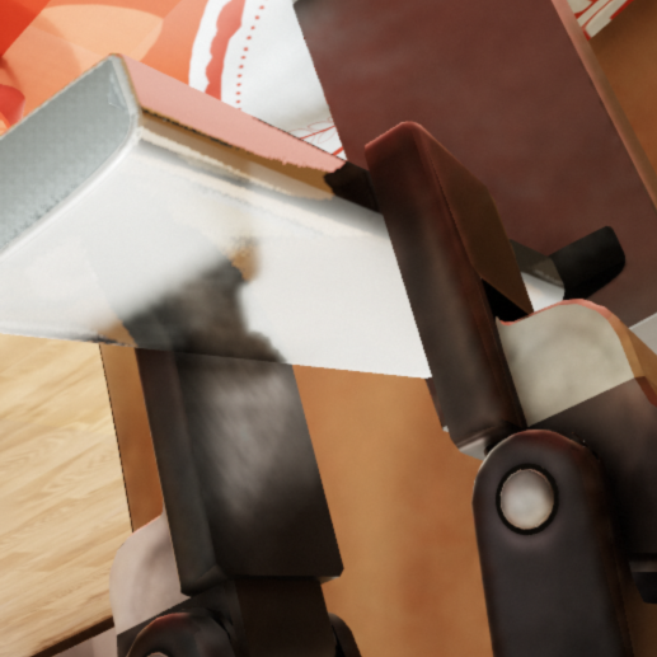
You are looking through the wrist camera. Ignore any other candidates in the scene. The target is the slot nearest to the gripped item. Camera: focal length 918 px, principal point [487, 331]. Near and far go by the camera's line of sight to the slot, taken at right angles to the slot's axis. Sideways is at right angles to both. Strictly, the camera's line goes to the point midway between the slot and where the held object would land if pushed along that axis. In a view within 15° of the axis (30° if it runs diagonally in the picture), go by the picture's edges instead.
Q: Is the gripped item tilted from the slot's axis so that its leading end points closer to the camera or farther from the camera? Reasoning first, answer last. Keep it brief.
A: If it were straight, the gripped item would be seen about 31° from end-on
It's seen about 26° from end-on
Its tail end leans 31 - 26 = 5° closer to the camera, so its leading end points farther from the camera
Final answer: Farther
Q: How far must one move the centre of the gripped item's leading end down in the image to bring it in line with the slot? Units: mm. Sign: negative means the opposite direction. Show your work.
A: Leading end at [483, 321], slot at [542, 290]
Gap along the axis ≈ 10.1 mm
Pushed straight in, it lands at [510, 333]
Its miss has a component of 53.1 px down in the image
Scale that way ≈ 5.64 px/mm
Offset = 53.1 / 5.64 = 9.4 mm
Final answer: -9.4
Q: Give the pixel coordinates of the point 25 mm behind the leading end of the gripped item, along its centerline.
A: [411, 303]
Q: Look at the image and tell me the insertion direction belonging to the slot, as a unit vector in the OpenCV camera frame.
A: [0.46, 0.20, 0.87]
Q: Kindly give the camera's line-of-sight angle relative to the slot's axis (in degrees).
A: 28
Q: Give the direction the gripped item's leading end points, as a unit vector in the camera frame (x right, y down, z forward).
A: [0.42, 0.10, 0.90]
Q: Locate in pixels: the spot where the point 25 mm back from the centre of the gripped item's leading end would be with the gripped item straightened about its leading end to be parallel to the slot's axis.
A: [403, 285]
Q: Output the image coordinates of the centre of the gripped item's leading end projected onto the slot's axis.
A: [518, 276]
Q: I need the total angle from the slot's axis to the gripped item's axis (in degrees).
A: 7
